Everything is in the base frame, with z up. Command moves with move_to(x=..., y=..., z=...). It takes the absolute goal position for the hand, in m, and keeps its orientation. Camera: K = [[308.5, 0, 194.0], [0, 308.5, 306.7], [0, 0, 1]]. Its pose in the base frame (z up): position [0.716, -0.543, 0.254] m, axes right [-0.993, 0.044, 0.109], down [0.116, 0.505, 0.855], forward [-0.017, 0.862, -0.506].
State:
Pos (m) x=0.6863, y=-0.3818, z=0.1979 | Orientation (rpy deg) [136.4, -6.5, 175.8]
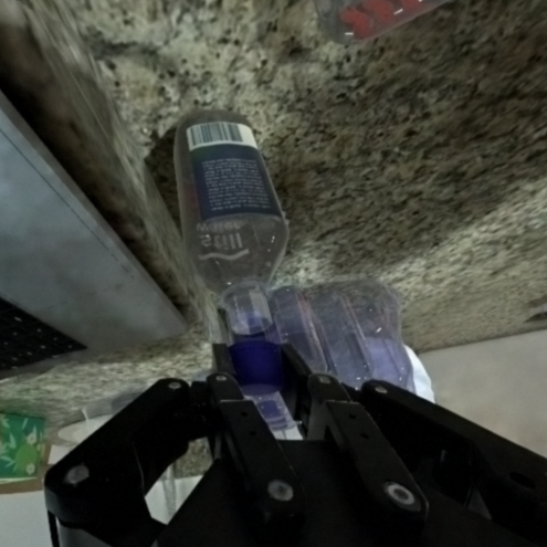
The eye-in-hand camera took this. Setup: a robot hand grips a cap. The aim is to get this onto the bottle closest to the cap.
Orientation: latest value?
[136.4, -6.5, 175.8]
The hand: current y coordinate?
-0.3818 m
